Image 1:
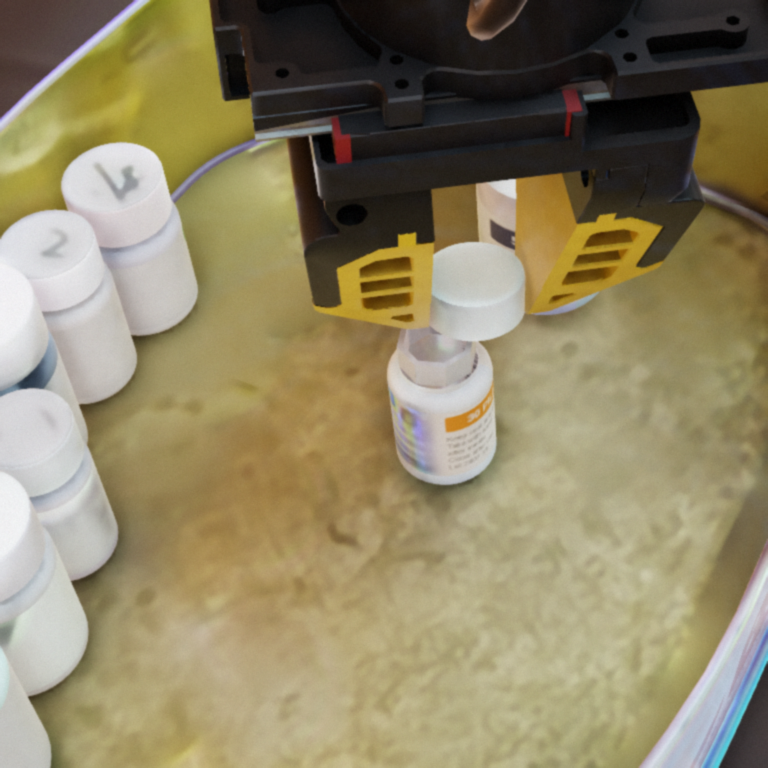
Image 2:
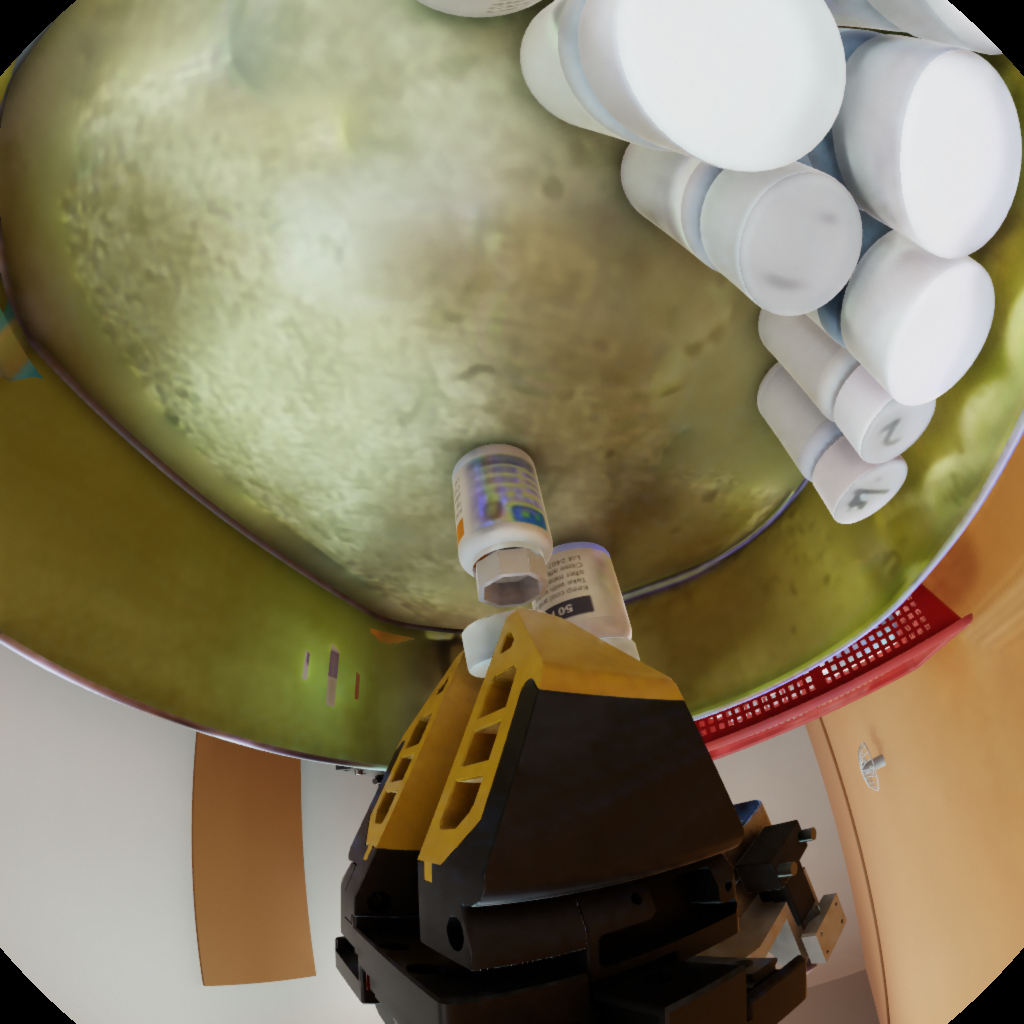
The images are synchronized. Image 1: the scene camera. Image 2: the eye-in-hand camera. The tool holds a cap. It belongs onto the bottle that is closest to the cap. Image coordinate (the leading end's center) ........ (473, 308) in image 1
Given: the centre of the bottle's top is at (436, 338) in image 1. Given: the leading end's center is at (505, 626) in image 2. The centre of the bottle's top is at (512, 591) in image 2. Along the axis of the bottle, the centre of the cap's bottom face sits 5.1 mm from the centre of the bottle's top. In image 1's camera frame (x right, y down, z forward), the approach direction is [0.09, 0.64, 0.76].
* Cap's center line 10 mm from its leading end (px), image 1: (473, 275)
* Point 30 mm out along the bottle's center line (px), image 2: (531, 704)
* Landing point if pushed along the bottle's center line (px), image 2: (503, 609)
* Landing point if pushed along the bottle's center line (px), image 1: (474, 323)

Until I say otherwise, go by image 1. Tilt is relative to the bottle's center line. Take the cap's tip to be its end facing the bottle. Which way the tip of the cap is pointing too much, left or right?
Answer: It points too much to the left.

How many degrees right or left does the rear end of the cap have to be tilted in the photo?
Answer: 2° left.

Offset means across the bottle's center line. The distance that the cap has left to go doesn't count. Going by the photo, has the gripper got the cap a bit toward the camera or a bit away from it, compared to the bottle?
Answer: A bit away from the camera, 3.8 mm.

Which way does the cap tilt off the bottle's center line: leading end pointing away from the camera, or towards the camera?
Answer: Towards
